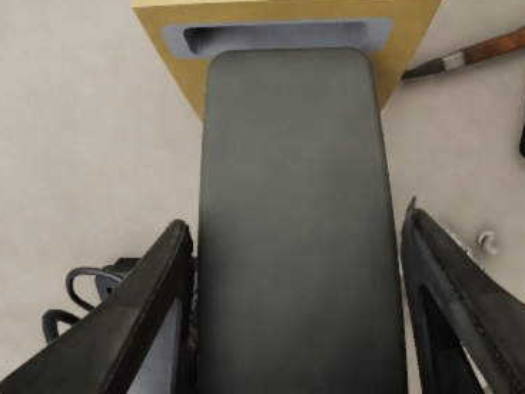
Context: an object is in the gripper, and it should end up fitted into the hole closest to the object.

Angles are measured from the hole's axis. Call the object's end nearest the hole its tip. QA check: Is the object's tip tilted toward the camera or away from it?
The tip is tilted 5° away from the camera.
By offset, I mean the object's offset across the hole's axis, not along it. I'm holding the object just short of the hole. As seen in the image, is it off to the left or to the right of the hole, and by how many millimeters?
To the right, 4.0 mm
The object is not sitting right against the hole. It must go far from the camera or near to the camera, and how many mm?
Near to the camera, by 7.6 mm.
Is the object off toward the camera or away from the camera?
away from the camera
